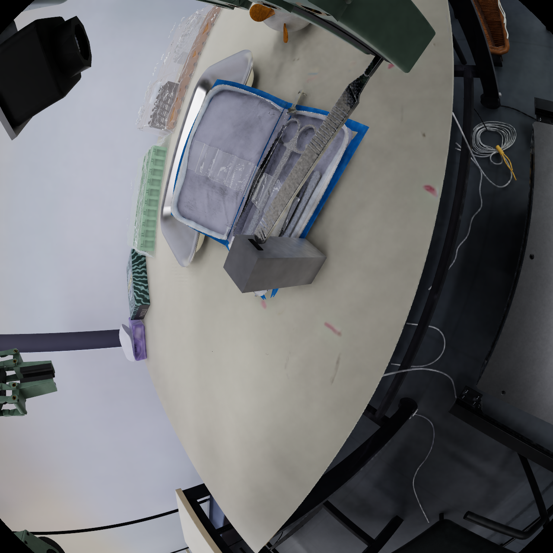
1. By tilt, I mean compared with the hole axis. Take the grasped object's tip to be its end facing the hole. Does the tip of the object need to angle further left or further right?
Further right

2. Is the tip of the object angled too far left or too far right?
Too far left

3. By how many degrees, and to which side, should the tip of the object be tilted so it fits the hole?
6° to the right

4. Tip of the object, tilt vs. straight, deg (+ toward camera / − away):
-16°

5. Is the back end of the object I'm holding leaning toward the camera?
Yes.
